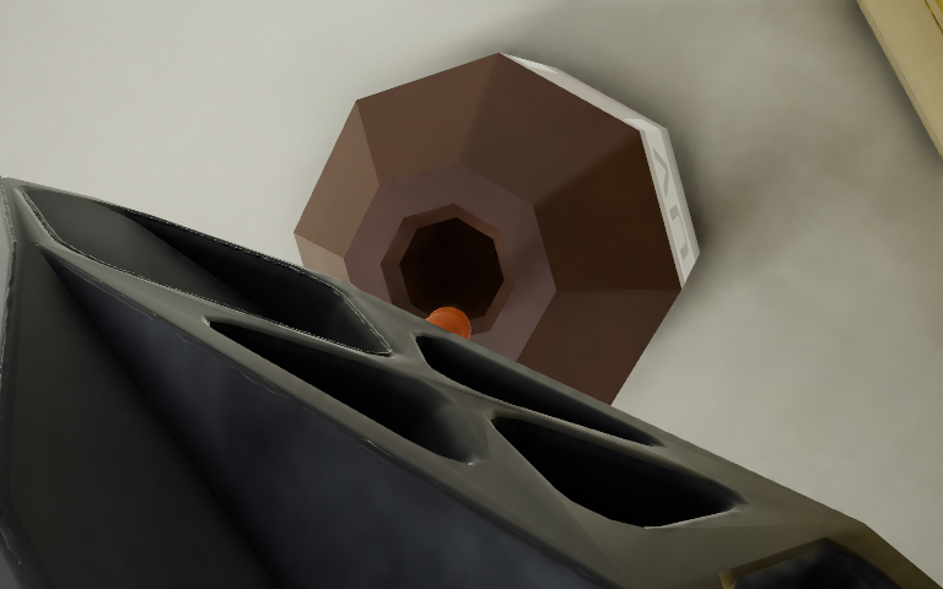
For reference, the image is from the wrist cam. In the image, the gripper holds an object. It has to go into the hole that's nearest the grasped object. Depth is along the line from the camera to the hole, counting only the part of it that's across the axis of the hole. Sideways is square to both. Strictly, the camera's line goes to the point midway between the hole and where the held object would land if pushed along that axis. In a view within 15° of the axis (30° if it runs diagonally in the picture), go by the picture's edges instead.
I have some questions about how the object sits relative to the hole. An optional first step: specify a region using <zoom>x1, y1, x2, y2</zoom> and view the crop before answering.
<zoom>270, 110, 630, 470</zoom>
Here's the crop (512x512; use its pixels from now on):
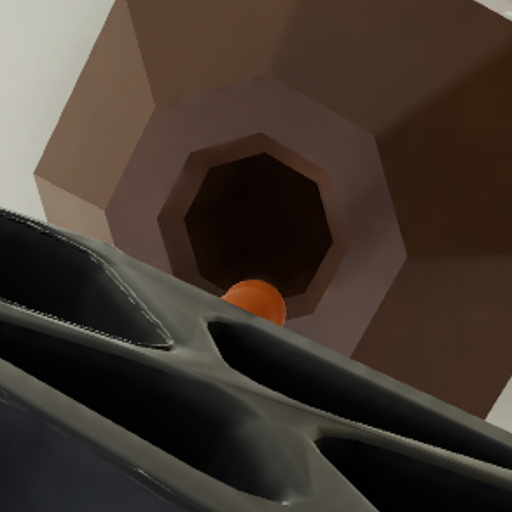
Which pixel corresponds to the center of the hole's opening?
(251, 233)
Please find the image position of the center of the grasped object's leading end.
(262, 306)
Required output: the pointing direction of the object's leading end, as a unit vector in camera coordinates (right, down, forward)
[0.28, -0.16, 0.95]
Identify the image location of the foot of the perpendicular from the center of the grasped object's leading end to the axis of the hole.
(230, 242)
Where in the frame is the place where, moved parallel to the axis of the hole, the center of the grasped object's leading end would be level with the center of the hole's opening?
(282, 293)
